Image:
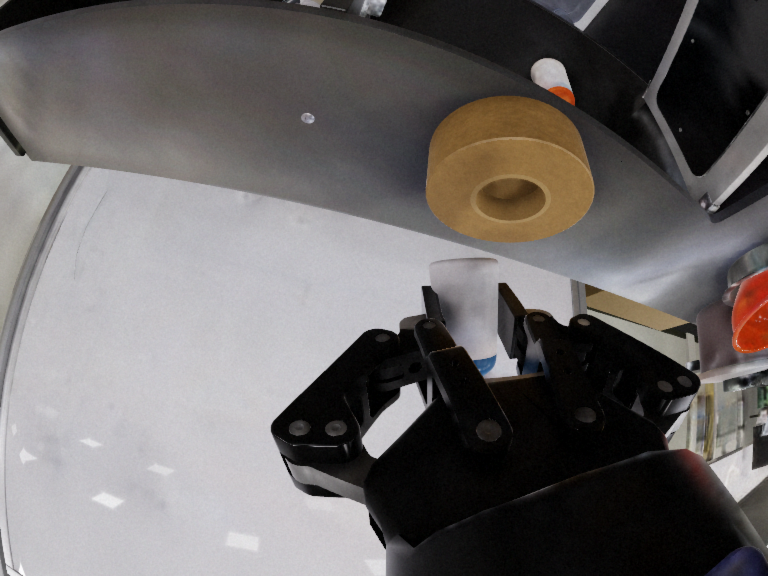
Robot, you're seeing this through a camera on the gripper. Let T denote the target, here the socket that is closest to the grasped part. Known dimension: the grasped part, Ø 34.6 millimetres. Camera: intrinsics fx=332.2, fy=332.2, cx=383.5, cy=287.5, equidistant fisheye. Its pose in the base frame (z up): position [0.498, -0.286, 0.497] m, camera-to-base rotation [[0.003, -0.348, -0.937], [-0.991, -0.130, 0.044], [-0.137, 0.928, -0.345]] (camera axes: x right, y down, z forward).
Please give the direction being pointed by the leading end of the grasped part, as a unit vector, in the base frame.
[0.33, 0.18, -0.92]

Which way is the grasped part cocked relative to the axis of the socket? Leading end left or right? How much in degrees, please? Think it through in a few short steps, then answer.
Leading end at (463, 260)
30 mm back along its center line: (466, 322)
If it were straight, that would be at (459, 319)
The difference has a component of 5.1 px right
At about 2.09 px/mm, that's 5.1 / 2.09 = 2.4 mm
Its back end leans asin(2.4 / 30) = 5° that way, so its leading end points left
Answer: left, 5°

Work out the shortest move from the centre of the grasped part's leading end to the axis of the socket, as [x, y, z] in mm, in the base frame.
[16.8, -20.1, 0.0]

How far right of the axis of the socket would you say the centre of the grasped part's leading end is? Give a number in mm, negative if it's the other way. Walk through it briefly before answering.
Leading end at (463, 260), socket at (510, 201)
Gap along the axis ≈ 28.4 mm
Pushed straight in, it lands at (464, 212)
Its miss has a component of 46.4 px left
Scale that way ≈ 1.93 px/mm
Offset = 46.4 / 1.93 = 24.0 mm
Answer: -24.0

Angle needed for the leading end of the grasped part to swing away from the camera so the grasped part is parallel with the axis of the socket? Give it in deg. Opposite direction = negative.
+22

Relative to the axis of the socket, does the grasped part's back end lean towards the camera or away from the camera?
away

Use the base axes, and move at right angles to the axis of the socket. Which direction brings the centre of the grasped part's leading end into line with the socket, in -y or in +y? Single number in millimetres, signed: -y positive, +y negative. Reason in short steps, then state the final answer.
Move right ≈ 24.0 mm, along [0.28, -0.96, 0.00]
Move away from the camera ≈ -10.5 mm, along [-0.96, -0.28, 0.00]
y: 24.0 × -0.96 + -10.5 × -0.28 = -20.1 mm
Answer: +20.1

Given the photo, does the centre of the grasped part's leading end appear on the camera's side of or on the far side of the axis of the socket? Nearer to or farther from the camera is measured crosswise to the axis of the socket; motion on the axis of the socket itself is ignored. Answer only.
far side

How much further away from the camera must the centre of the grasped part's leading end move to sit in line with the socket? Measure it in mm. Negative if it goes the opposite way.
-10.5
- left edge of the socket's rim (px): (475, 201)
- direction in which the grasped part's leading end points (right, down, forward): [-0.05, -1.00, 0.01]
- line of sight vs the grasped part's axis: 85°
